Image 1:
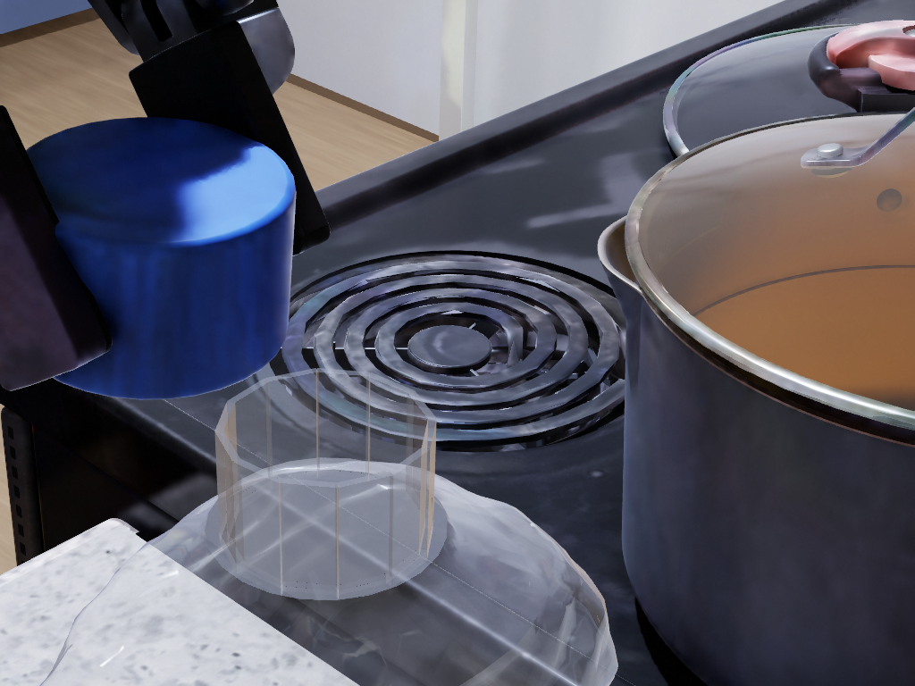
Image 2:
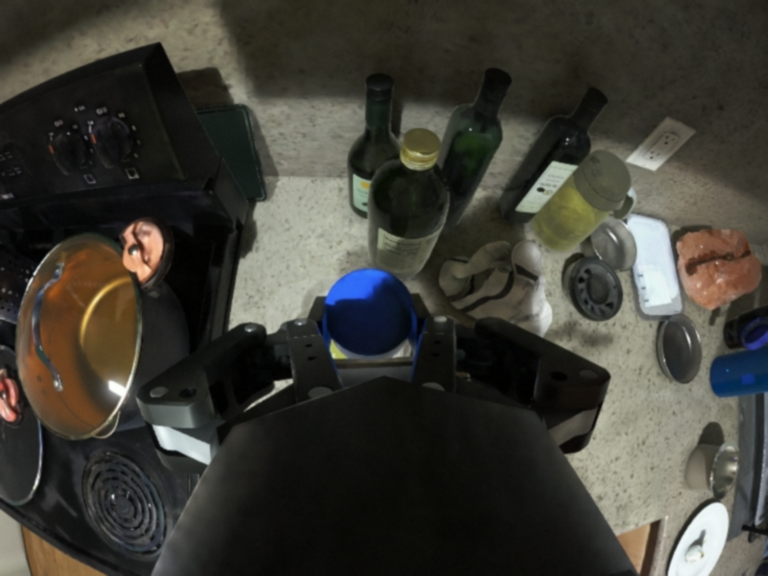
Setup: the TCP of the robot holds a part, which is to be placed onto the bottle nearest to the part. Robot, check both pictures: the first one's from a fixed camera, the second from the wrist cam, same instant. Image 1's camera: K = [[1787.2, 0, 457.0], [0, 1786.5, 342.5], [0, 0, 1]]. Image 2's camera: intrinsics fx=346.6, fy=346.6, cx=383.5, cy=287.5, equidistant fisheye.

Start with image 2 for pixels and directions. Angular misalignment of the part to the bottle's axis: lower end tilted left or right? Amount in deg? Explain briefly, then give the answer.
Lower end at (369, 325)
20 mm back along its center line: (369, 313)
If it were straight, that would be at (370, 316)
The difference has a component of 0.5 px left
At about 2.13 px/mm, that's 0.5 / 2.13 = 0.2 mm
Its upper end leans asin(0.2 / 20) = 1° that way, so its lower end points right
=> 1° right

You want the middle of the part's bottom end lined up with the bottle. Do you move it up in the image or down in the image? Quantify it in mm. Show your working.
Lower end at (369, 325), bottle at (330, 307)
Gap along the axis ≈ 22.2 mm
Pushed straight on, it lands at (369, 332)
Its miss has a component of 24.3 px down in the image
Scale that way ≈ 1.65 px/mm
Offset = 24.3 / 1.65 = 14.7 mm
=> 14.7 mm up

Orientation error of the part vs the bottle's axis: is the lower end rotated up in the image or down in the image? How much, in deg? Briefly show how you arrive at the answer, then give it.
Lower end at (369, 325)
20 mm back along its center line: (369, 313)
If it were straight, that would be at (370, 316)
The difference has a component of 2.9 px up in the image
At about 2.08 px/mm, that's 2.9 / 2.08 = 1.4 mm
Its upper end leans asin(1.4 / 20) = 4° that way, so its lower end points down in the image
=> 4° down
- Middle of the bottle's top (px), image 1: (326, 424)
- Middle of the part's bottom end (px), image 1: (151, 327)
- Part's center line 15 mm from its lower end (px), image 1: (151, 242)
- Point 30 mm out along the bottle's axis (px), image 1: (325, 263)
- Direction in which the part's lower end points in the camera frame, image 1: [-0.09, 0.84, 0.53]
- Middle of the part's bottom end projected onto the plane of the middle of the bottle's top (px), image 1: (159, 447)
